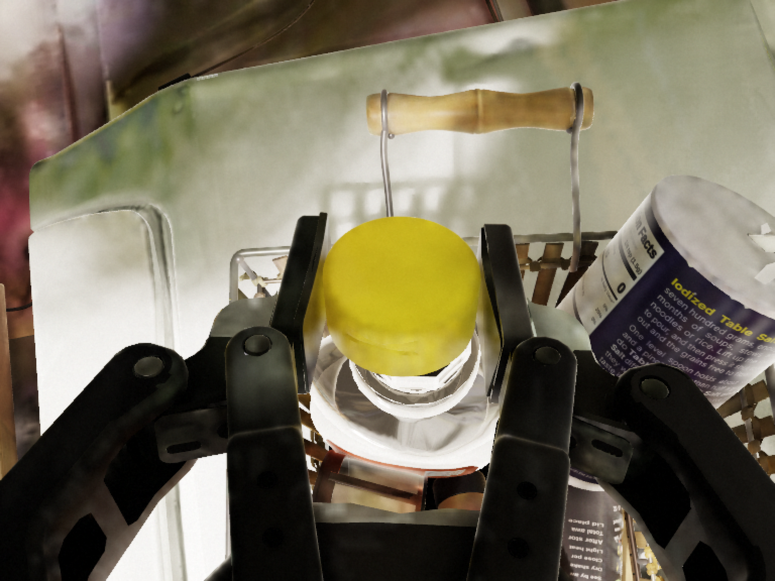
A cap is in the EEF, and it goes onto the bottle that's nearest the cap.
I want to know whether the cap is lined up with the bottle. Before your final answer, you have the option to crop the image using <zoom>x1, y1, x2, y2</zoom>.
<zoom>260, 140, 550, 430</zoom>
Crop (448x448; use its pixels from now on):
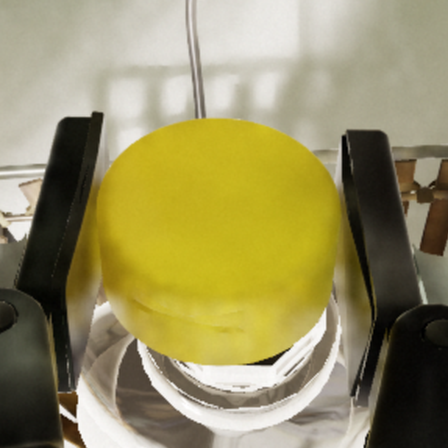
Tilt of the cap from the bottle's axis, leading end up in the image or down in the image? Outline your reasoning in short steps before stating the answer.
Leading end at [217, 271]
10 mm back along its center line: [218, 227]
If it were straight, that would be at [217, 254]
The difference has a component of 28.6 px up in the image
At about 6.8 px/mm, that's 28.6 / 6.8 = 4.2 mm
Its back end leans asin(4.2 / 10) = 25° that way, so its leading end points down in the image
So: down
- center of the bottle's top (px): [241, 289]
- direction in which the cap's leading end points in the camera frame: [0.00, 0.66, 0.76]
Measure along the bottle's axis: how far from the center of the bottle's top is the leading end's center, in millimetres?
Can't tell exactly when looking along the axis: roughly 0 to 17 mm. A side view would help.
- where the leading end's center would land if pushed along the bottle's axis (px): [216, 288]
